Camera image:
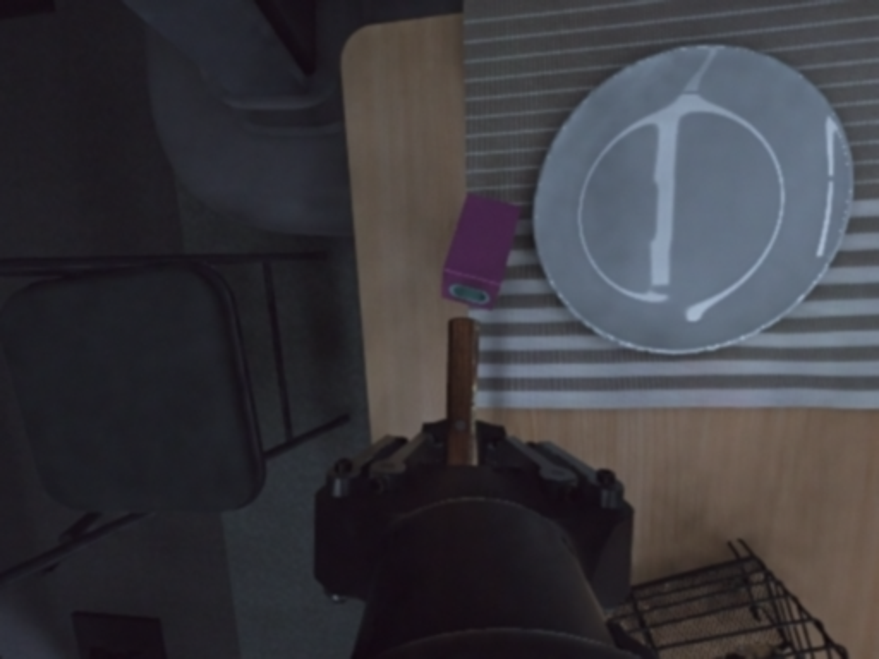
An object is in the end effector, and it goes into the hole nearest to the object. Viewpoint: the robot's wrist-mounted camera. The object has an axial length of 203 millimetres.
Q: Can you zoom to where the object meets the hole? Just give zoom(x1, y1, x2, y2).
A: zoom(350, 240, 560, 450)
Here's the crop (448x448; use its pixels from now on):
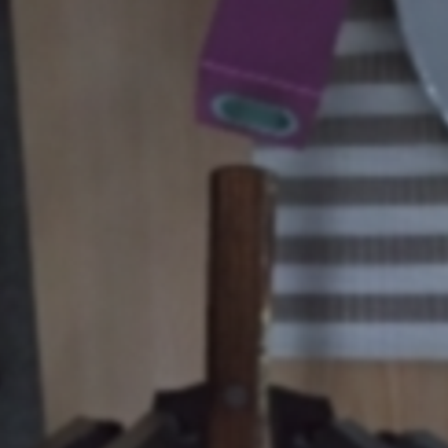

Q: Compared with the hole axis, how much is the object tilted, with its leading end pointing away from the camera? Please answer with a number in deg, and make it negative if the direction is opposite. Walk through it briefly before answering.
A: If it were straight, the object would be seen about 66° from end-on
It's seen about 81° from end-on
Its tail end leans 81 - 66 = 15° further from the camera, so its leading end points nearer to the camera
Answer: -15

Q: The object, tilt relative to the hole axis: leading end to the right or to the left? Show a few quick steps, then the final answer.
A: Leading end at (243, 165)
50 mm back along its center line: (236, 345)
If it were straight, that would be at (196, 334)
The difference has a component of 43.5 px to the right
At about 3.74 px/mm, that's 43.5 / 3.74 = 11.6 mm
Its tail end leans asin(11.6 / 50) = 13° that way, so its leading end points to the left
Answer: left
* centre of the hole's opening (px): (254, 115)
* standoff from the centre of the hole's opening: 14.7 mm
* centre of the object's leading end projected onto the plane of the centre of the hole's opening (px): (256, 120)
